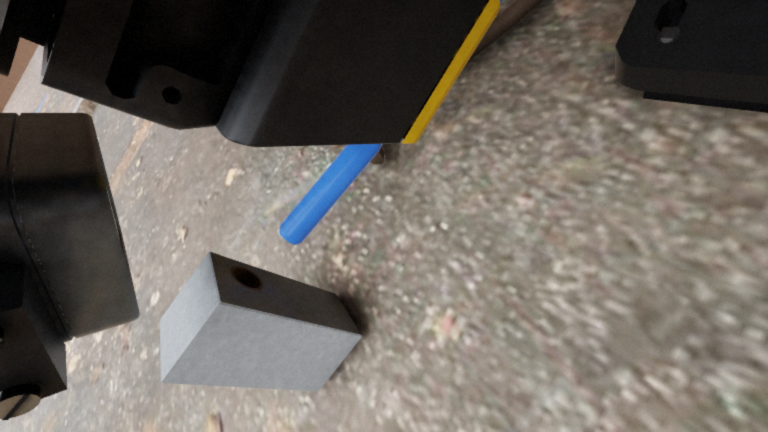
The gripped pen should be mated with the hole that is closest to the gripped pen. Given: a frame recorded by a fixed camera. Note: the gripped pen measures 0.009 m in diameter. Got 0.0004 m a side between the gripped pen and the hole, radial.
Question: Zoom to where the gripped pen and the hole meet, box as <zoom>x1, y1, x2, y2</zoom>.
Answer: <zoom>210, 170, 380, 340</zoom>
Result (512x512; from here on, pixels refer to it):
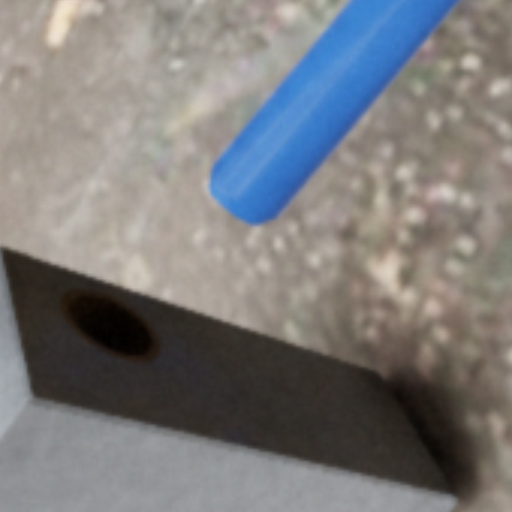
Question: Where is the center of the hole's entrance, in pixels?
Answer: [111, 325]
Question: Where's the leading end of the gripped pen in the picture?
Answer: [234, 205]
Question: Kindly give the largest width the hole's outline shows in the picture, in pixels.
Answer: 93 px
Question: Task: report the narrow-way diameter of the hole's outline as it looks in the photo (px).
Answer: 43 px
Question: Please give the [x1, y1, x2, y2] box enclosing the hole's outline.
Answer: [68, 295, 153, 355]
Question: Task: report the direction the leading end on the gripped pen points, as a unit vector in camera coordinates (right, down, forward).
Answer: [-0.64, 0.76, 0.04]
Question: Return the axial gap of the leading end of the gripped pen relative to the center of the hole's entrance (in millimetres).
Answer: 17.9 mm
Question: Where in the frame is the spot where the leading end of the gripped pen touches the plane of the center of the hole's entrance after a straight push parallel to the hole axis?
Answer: [141, 330]
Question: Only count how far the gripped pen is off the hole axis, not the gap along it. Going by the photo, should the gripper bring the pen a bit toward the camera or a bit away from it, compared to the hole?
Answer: A bit toward the camera, 2.7 mm.
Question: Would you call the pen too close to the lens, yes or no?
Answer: No
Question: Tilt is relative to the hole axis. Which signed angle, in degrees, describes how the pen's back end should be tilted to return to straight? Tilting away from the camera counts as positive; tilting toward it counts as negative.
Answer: -2.2°
